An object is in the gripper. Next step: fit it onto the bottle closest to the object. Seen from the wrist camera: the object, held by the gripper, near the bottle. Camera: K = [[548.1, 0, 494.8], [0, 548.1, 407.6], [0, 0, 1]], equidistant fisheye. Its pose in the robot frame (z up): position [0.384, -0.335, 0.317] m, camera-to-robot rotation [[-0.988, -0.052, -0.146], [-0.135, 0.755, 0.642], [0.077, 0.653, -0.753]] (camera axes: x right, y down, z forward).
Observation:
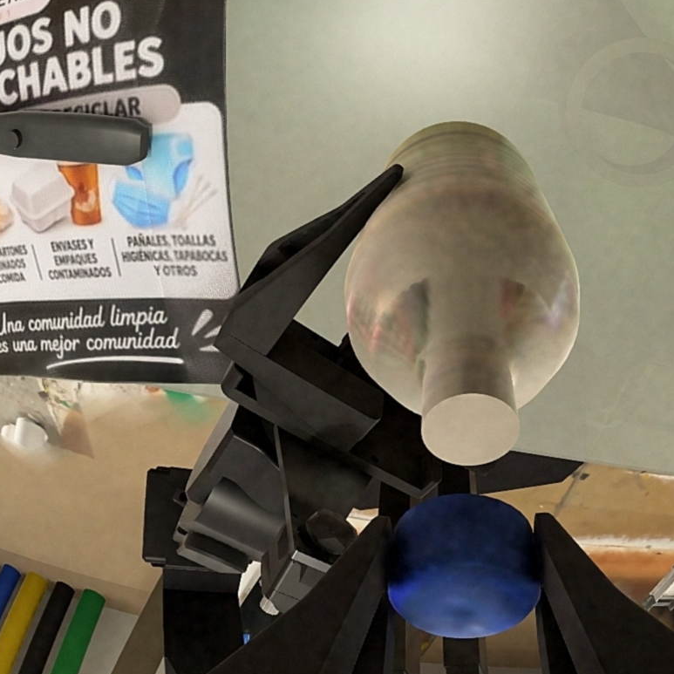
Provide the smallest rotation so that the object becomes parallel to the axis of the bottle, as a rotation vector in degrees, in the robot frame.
[-5, -2, 0]
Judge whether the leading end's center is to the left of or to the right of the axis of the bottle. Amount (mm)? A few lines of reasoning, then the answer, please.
Leading end at (463, 542), bottle at (470, 431)
Gap along the axis ≈ 33.3 mm
Pushed straight on, it lands at (458, 429)
Its miss has a component of 12.3 px to the left
Scale that way ≈ 4.1 px/mm
Offset = 12.3 / 4.1 = 3.0 mm
Answer: 3.0 mm left
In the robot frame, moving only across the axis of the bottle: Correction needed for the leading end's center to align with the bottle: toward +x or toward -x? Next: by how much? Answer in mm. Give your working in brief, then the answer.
Move to the right ≈ 3.0 mm, along [-0.99, -0.14, 0.00]
Move further from the camera ≈ 1.0 mm, along [-0.14, 0.99, 0.00]
x: 3.0 × -0.99 + 1.0 × -0.14 = -3.1 mm
Answer: 3.1 mm -x
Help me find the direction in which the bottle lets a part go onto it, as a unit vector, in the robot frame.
[0.00, 0.00, -1.00]
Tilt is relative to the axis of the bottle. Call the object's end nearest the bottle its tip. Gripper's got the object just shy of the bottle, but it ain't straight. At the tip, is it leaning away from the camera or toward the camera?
Away
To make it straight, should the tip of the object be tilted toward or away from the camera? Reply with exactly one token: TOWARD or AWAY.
TOWARD
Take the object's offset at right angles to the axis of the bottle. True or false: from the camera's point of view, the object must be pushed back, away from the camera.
True
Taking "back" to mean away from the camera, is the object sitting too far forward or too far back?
too far forward
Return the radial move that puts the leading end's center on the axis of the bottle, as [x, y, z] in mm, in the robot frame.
[-3.1, 0.6, 0.0]
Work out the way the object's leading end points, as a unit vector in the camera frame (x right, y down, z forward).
[-0.05, -0.59, 0.81]
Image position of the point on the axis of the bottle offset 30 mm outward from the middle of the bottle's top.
(477, 531)
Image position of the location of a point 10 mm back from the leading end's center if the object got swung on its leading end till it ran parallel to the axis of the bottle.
(465, 584)
